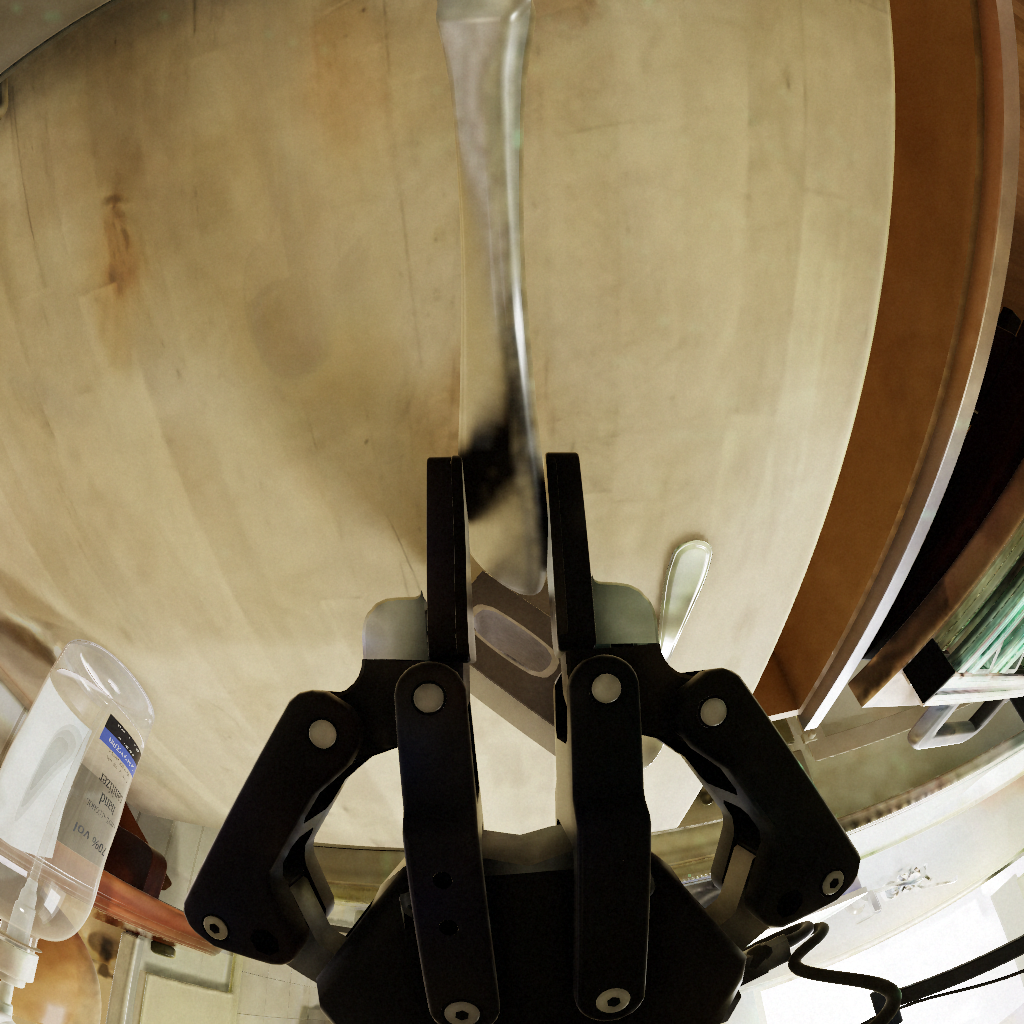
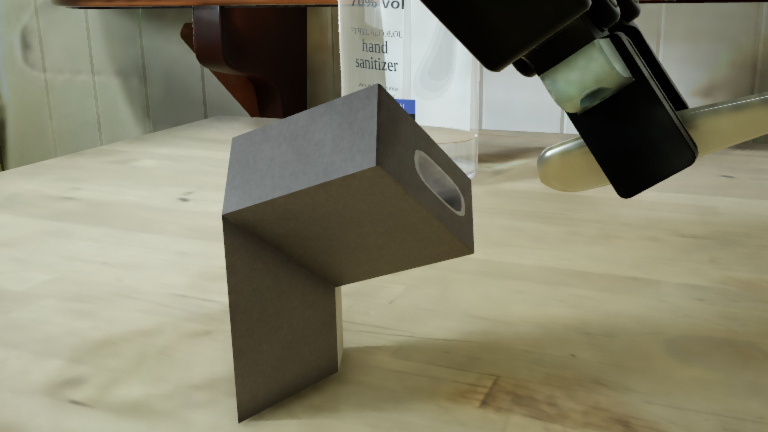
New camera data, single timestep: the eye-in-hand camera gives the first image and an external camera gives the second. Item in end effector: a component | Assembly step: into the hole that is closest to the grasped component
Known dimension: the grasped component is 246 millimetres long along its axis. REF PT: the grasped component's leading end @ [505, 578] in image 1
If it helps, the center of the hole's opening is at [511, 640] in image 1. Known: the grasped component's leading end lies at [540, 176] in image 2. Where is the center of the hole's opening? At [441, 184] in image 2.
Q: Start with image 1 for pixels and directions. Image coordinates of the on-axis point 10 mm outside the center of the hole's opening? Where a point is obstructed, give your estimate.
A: [510, 627]
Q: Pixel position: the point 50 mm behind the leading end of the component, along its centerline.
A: [497, 444]
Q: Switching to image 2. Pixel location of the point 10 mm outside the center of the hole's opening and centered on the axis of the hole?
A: [471, 175]
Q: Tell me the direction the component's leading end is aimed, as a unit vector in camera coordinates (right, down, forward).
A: [-0.85, 0.23, 0.48]
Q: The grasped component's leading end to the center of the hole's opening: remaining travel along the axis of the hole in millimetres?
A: 29.6 mm
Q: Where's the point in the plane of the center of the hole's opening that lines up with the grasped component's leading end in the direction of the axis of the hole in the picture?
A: [447, 202]
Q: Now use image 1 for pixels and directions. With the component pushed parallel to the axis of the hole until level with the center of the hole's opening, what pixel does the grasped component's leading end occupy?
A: [510, 622]
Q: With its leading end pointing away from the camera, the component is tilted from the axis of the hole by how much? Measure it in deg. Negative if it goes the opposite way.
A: 0
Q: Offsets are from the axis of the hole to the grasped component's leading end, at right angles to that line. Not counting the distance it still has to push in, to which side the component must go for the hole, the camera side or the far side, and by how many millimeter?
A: To the camera side, 5.8 mm.
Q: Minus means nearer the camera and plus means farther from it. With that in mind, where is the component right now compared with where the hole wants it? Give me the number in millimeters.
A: +5.8 mm
